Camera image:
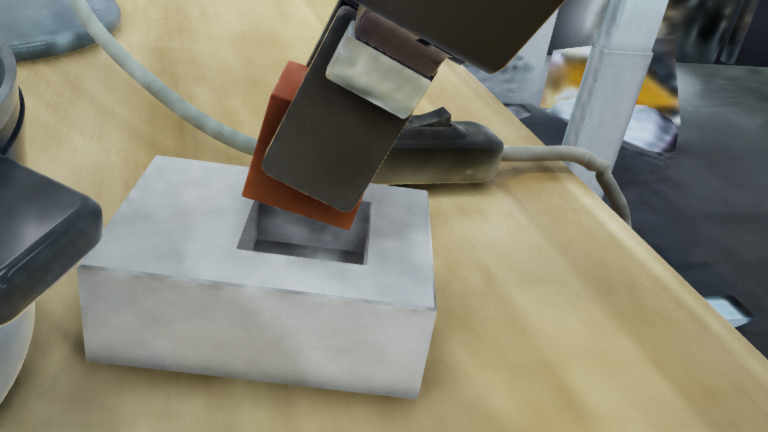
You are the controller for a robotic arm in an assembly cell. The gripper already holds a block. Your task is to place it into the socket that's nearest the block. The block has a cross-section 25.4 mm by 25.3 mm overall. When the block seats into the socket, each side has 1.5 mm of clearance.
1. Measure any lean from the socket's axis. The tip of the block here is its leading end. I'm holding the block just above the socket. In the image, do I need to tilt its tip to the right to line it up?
Yes
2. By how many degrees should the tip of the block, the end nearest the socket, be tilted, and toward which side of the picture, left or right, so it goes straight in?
12° to the right
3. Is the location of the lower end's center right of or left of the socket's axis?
Left
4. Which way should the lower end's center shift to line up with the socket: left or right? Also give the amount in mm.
2.3 mm right
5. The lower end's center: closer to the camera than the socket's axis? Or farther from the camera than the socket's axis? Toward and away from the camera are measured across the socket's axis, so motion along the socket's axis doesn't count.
Farther
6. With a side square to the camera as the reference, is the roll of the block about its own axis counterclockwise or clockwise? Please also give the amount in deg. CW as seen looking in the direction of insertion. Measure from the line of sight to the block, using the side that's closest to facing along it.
1 degree counterclockwise
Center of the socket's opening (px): (309, 223)
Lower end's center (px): (302, 189)
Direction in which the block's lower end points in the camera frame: [-0.34, 0.83, 0.45]
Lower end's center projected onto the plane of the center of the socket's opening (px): (301, 205)
